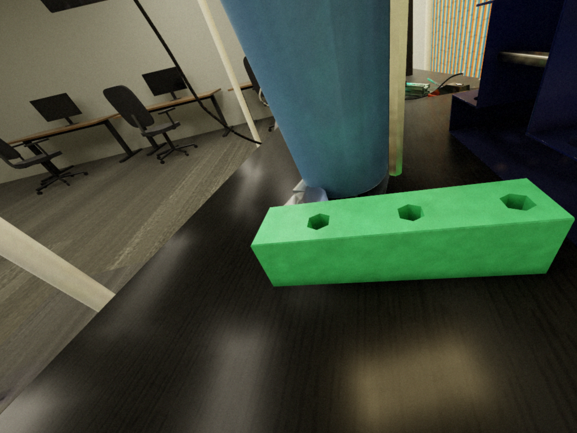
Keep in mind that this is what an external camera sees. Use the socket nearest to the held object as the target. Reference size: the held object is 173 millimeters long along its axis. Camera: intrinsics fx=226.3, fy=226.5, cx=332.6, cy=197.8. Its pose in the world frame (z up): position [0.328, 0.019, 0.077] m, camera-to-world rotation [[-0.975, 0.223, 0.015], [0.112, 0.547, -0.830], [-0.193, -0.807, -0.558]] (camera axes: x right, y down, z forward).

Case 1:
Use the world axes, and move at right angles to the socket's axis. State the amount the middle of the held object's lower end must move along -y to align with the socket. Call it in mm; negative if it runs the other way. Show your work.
Move right ≈ 4.7 mm, along [-0.94, 0.34, 0.00]
Move to the far side ≈ -1.8 mm, along [-0.34, -0.94, 0.00]
y: 4.7 × 0.34 + -1.8 × -0.94 = 3.3 mm
So: -3.3
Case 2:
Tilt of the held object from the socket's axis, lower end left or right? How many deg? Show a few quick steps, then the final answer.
Lower end at (394, 174)
30 mm back along its center line: (398, 65)
If it were straight, that would be at (389, 67)
The difference has a component of 8.6 px right
At about 4.28 px/mm, that's 8.6 / 4.28 = 2.0 mm
Its back end leans asin(2.0 / 30) = 4° that way, so its lower end points left
So: 4° left
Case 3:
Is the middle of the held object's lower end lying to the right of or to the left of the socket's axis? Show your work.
Lower end at (394, 174), socket at (410, 212)
Gap along the axis ≈ 14.3 mm
Pushed straight in, it lands at (396, 209)
Its miss has a component of 14.2 px left
Scale that way ≈ 3.01 px/mm
Offset = 14.2 / 3.01 = 4.7 mm
So: Left
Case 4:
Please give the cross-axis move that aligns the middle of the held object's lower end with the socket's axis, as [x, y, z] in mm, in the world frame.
[-3.8, 3.3, 0.0]
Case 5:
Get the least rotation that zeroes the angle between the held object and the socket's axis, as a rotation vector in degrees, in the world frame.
[-1, 5, 0]
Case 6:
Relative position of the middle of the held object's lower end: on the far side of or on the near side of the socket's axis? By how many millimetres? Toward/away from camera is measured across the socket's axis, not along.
1.8 mm to the far side
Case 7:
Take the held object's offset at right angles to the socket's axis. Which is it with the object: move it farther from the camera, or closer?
Move it closer to the camera, 1.8 mm.
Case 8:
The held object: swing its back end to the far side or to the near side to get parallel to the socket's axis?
Near side
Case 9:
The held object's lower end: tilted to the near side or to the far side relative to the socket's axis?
Near side
